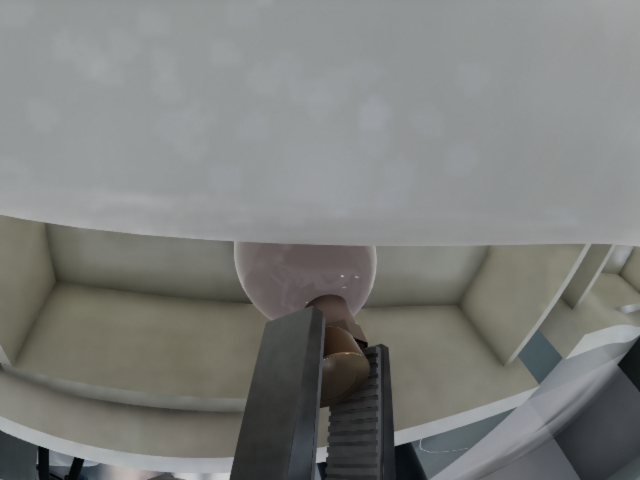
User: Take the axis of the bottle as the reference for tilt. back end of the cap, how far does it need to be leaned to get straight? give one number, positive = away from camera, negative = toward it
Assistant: +3°
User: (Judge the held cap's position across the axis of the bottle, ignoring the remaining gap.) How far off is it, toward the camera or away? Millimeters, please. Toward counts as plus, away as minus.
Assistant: +11.4 mm
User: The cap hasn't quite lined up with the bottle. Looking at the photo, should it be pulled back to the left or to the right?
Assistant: It should be pulled back to the right.
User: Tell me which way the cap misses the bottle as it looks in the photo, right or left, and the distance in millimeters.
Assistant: Left, 8.6 millimeters
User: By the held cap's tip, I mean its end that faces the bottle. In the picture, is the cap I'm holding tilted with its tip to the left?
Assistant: Yes
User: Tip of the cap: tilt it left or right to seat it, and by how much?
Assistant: Right by 8°
